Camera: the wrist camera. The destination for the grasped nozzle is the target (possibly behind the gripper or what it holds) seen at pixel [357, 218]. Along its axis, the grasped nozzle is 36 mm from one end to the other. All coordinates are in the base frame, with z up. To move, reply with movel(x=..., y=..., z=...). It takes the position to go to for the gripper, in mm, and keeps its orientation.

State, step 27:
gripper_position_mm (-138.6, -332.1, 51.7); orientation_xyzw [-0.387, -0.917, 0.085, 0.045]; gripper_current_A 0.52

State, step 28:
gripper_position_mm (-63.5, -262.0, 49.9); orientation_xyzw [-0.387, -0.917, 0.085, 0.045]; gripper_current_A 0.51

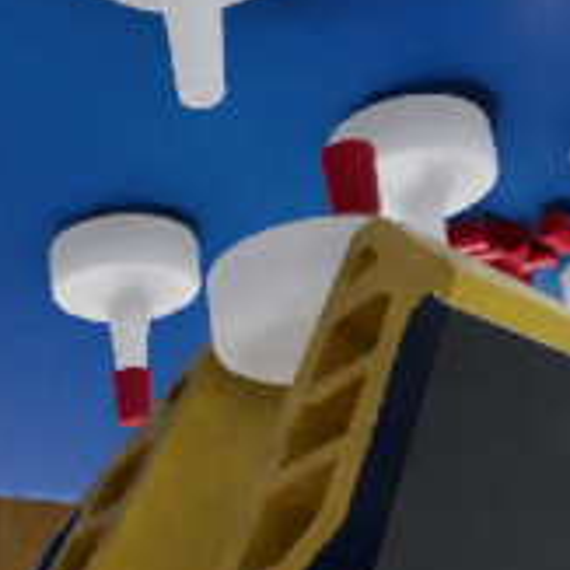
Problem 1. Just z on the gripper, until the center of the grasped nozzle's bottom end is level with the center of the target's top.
movel(x=-63.5, y=-262.0, z=42.8)

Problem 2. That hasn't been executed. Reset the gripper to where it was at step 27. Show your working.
Now at (-63.5, -262.0, 49.9)
Move by (-75.1, -70.1, 1.8)
x: -63.5 - 75.1 = -138.6
y: -262.0 - 70.1 = -332.1
z: 49.9 + 1.8 = 51.7
So: movel(x=-138.6, y=-332.1, z=51.7)
